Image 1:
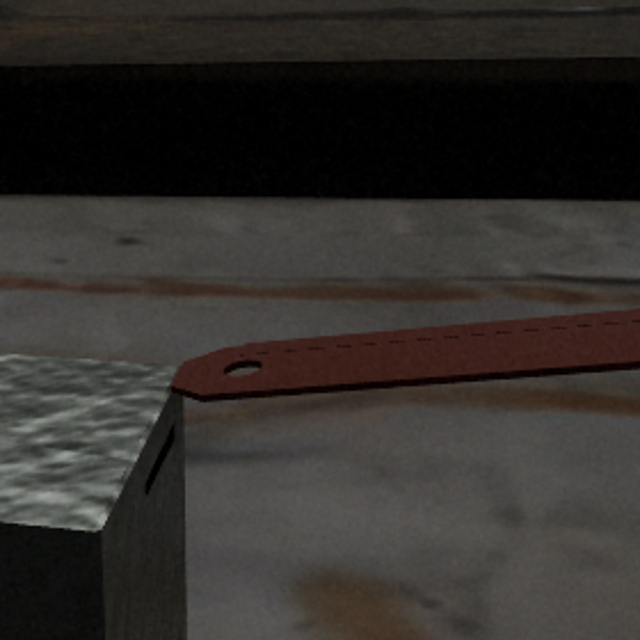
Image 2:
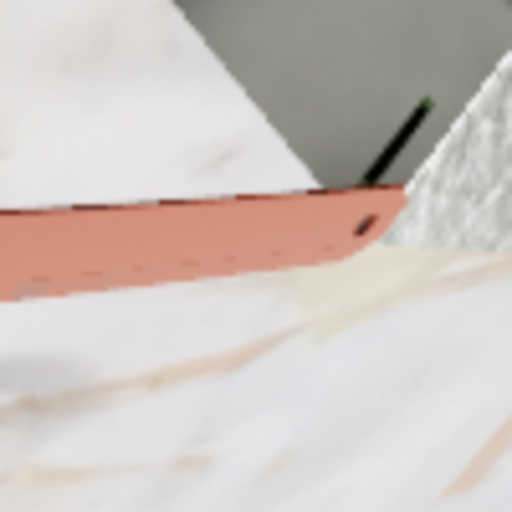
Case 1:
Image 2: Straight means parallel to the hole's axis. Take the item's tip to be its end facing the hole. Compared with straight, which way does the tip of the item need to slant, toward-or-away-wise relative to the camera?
Toward the camera

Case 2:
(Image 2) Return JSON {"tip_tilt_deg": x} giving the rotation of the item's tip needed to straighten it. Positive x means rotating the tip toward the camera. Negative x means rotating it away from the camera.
{"tip_tilt_deg": 9}

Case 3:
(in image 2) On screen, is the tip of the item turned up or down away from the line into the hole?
up

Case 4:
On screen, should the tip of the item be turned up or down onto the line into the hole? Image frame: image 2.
down

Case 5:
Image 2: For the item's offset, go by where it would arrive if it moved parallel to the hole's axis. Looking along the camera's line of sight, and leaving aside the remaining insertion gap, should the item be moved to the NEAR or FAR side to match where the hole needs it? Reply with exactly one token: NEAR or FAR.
FAR

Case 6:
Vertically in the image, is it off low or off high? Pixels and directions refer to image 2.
Low

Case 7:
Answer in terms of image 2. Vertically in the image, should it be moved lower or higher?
Higher
